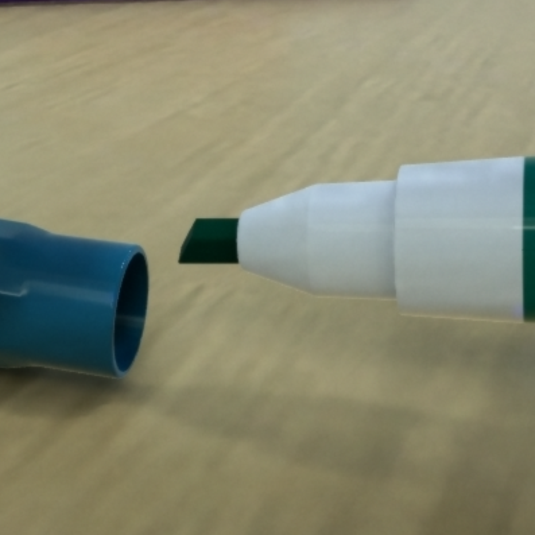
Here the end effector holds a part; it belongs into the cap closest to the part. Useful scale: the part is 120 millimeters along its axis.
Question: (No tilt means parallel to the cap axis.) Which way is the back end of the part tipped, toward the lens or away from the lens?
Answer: Toward the lens
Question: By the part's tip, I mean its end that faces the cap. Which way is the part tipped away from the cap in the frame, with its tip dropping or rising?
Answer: dropping
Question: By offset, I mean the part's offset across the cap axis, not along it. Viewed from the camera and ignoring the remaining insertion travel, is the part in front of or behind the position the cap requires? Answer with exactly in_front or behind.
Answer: behind
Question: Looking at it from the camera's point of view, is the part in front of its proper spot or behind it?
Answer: behind
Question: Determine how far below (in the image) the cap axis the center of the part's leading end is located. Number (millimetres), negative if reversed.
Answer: -7.7
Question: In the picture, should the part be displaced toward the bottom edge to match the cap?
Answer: Yes
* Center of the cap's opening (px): [131, 312]
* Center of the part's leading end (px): [177, 246]
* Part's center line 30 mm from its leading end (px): [455, 245]
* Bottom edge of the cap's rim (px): [123, 371]
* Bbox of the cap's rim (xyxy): [113, 252, 147, 371]
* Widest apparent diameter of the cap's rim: 121 px
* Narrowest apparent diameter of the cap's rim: 30 px
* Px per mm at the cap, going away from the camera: 2.3
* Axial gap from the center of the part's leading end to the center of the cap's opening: 3.3 mm
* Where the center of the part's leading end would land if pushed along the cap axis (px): [148, 242]
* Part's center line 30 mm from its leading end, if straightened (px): [453, 282]
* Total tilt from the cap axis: 8 degrees
